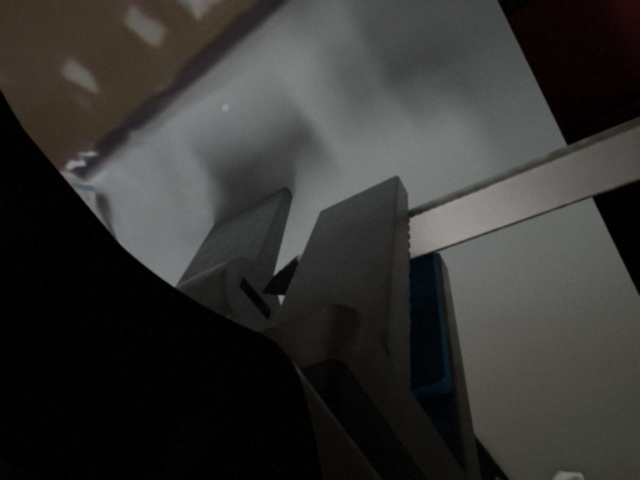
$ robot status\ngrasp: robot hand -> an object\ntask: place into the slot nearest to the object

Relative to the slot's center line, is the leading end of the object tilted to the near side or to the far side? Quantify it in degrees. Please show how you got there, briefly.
If it were straight, the object would be seen about 60° from end-on
It's seen about 56° from end-on
Its back end leans 60 - 56 = 4° to the near side, so its leading end points to the far side
Answer: far side, 4 deg
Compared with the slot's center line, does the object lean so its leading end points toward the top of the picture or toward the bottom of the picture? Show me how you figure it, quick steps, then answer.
Leading end at (261, 293)
50 mm back along its center line: (417, 233)
If it were straight, that would be at (416, 223)
The difference has a component of 9.7 px toward the bottom of the picture
At about 3.95 px/mm, that's 9.7 / 3.95 = 2.5 mm
Its back end leans asin(2.5 / 50) = 3° that way, so its leading end points toward the top of the picture
Answer: up
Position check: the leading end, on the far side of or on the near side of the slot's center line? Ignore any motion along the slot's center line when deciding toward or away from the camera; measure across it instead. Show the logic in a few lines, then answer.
Leading end at (261, 293), slot at (255, 298)
Gap along the axis ≈ 4.6 mm
Pushed straight in, it lands at (248, 298)
Its miss has a component of 6.2 px to the near side
Scale that way ≈ 1.74 px/mm
Offset = 6.2 / 1.74 = 3.6 mm
Answer: near side
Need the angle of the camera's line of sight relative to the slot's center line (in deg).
59 deg
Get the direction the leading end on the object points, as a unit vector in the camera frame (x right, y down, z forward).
[-0.83, 0.35, 0.43]
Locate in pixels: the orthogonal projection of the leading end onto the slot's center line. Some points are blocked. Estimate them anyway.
(267, 293)
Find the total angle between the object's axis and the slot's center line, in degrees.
5 deg
